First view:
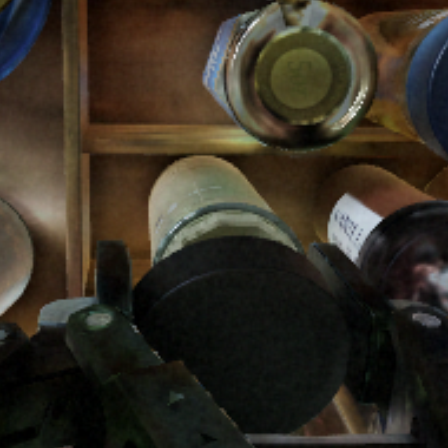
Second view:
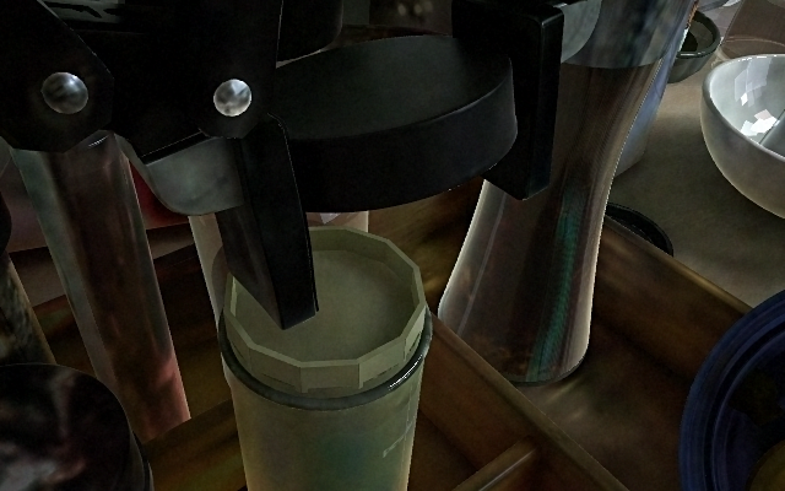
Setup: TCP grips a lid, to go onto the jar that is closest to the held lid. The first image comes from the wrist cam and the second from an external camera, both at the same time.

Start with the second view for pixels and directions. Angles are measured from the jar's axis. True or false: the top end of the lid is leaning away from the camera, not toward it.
True
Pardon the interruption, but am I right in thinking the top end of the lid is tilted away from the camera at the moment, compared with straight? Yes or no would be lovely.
Yes
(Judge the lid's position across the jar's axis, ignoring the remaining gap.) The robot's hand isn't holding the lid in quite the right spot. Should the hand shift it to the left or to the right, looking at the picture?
It should shift it to the left.
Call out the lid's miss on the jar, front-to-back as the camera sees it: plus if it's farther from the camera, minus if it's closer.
-1 mm
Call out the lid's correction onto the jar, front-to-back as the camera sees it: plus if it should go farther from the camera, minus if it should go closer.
+1 mm
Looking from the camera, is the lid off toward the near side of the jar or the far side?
Near side
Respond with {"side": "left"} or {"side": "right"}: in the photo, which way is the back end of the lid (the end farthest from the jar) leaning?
{"side": "left"}
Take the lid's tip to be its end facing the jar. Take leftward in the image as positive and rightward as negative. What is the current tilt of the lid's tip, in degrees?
-12.1°
